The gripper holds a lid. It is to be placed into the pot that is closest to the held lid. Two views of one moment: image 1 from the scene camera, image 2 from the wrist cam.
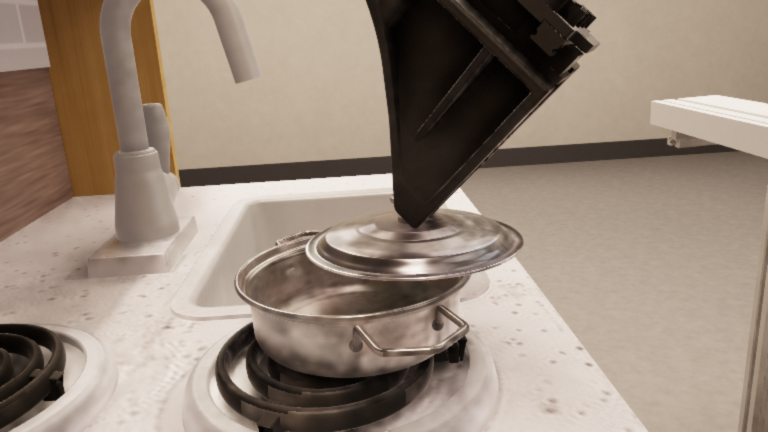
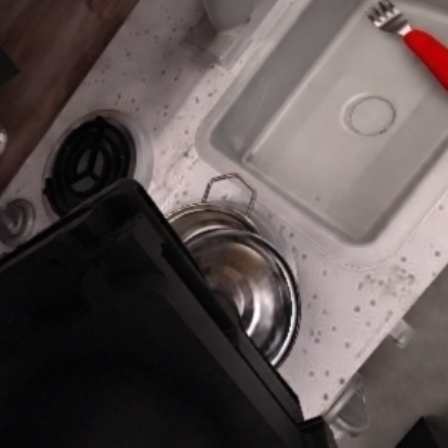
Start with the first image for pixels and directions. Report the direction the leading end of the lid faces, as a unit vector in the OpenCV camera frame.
[0.05, 0.96, 0.26]
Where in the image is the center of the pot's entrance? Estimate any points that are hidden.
[353, 265]
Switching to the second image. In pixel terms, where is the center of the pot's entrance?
[197, 276]
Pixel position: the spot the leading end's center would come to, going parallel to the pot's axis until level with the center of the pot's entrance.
[226, 304]
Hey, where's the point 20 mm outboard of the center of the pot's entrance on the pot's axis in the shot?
[182, 274]
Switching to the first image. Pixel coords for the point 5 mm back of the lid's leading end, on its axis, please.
[413, 231]
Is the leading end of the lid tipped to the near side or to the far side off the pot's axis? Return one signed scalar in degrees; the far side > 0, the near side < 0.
-1
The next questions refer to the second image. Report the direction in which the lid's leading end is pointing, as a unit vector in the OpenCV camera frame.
[0.39, 0.25, 0.88]
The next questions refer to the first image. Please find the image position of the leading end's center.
[413, 242]
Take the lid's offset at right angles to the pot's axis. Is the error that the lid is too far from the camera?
Yes
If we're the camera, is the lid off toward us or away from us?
away from us
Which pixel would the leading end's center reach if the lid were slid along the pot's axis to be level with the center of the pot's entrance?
[414, 261]
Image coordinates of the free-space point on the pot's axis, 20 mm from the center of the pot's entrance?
[350, 220]
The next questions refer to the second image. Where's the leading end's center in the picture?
[221, 304]
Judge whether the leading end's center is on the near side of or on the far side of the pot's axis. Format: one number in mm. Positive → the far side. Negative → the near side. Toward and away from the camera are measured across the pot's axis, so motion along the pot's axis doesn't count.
-21
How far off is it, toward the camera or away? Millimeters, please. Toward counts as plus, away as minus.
+21 mm
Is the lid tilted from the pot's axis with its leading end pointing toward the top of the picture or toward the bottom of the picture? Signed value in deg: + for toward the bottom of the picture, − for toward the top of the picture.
1
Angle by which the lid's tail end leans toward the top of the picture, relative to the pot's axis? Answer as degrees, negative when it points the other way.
1
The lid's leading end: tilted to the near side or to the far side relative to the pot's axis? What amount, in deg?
1 deg to the far side
